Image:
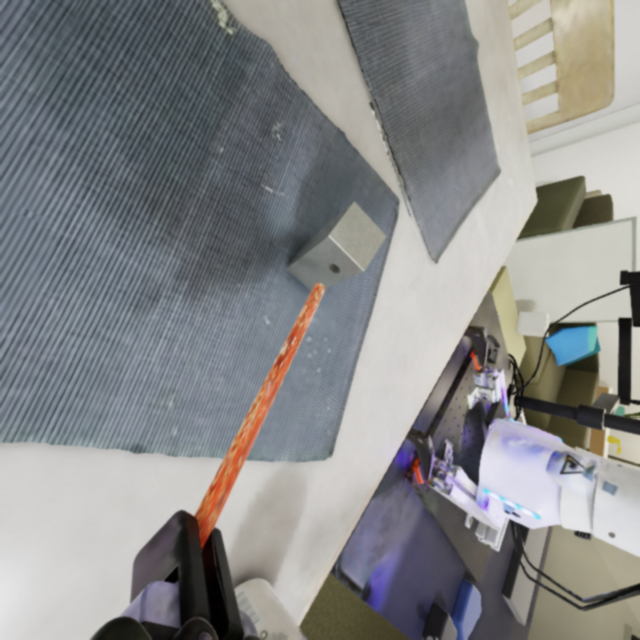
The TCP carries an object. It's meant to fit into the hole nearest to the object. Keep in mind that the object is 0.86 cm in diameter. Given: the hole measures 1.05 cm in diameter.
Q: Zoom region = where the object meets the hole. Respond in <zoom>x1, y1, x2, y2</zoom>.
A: <zoom>280, 240, 380, 340</zoom>
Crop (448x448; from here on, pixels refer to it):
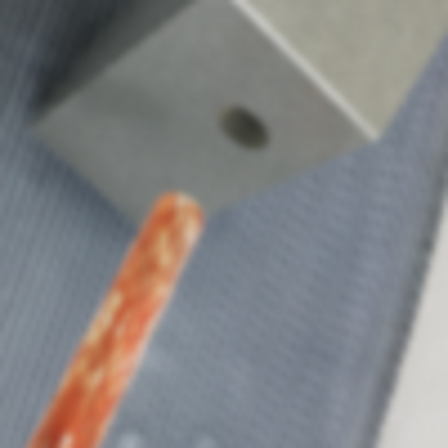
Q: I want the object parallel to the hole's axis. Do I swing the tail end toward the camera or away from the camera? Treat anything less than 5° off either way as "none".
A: Away
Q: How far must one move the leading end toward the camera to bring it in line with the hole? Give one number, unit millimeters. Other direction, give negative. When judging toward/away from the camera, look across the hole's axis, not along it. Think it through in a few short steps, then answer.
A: Leading end at (179, 213), hole at (243, 127)
Gap along the axis ≈ 22.6 mm
Pushed straight in, it lands at (246, 118)
Its miss has a component of 10.0 px toward the camera
Scale that way ≈ 3.15 px/mm
Offset = 10.0 / 3.15 = 3.2 mm
Answer: -3.2
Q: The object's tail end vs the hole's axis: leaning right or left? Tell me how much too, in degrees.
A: Right, 6°
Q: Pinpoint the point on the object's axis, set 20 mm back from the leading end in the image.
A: (142, 287)
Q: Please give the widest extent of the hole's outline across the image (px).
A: 60 px
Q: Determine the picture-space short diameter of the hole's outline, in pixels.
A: 32 px
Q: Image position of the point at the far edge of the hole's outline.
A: (233, 141)
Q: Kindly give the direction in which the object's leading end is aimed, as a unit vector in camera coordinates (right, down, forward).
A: [0.28, -0.65, 0.70]
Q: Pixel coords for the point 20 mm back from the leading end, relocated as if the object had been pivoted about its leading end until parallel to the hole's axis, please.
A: (115, 304)
